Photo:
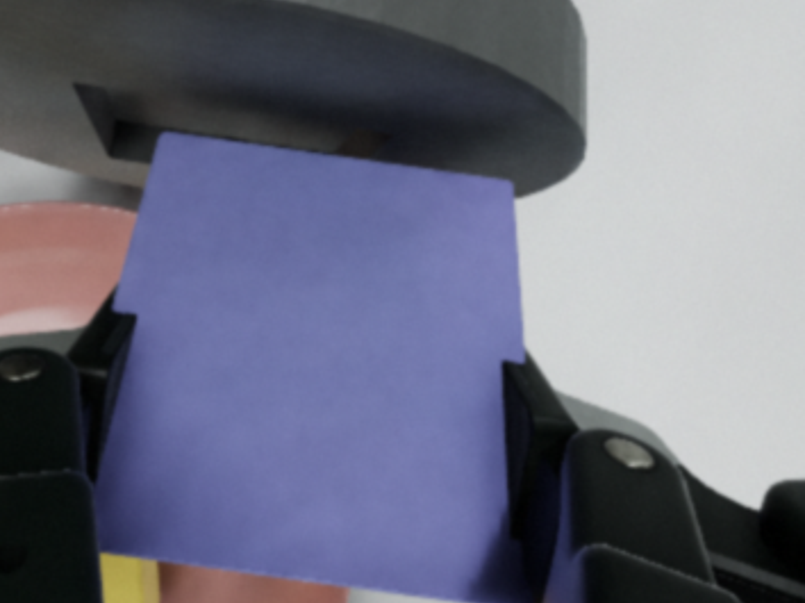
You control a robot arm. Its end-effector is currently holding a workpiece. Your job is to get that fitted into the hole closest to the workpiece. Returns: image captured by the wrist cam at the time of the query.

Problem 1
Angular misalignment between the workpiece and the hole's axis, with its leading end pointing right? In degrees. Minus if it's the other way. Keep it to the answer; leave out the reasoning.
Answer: 1.3
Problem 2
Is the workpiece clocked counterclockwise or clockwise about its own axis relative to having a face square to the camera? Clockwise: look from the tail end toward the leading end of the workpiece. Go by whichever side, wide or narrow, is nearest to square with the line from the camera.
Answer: Clockwise
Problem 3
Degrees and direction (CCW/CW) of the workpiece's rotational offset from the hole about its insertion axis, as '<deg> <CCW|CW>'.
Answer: 6.6 CCW
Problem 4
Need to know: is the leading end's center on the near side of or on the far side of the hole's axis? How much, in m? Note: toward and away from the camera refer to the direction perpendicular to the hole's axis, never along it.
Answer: 0.0140 m to the near side
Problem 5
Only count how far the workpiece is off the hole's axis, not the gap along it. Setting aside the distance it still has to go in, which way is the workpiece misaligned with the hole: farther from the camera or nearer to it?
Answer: Nearer
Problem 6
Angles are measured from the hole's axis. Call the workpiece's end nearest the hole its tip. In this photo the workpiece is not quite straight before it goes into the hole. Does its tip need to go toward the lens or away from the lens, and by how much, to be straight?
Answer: Toward the lens, 16.8°
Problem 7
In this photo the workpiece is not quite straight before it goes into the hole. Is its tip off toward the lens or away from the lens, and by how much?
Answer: Away from the lens, 16.8°
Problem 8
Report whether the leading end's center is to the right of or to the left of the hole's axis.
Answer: Right
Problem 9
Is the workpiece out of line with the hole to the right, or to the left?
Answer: right
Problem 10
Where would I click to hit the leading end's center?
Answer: [318, 229]
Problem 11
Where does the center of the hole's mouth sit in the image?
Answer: [228, 148]
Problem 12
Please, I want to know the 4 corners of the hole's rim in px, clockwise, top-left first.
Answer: [70, 81], [395, 134], [328, 190], [109, 158]
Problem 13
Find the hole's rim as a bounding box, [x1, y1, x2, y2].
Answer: [70, 81, 395, 190]
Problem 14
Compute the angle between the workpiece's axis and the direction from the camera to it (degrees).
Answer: 65.0
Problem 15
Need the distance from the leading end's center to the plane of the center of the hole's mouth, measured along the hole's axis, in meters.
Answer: 0.0178
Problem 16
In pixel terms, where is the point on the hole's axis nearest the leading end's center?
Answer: [216, 225]
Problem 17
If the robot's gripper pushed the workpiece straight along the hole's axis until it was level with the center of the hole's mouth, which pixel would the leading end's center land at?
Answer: [327, 144]
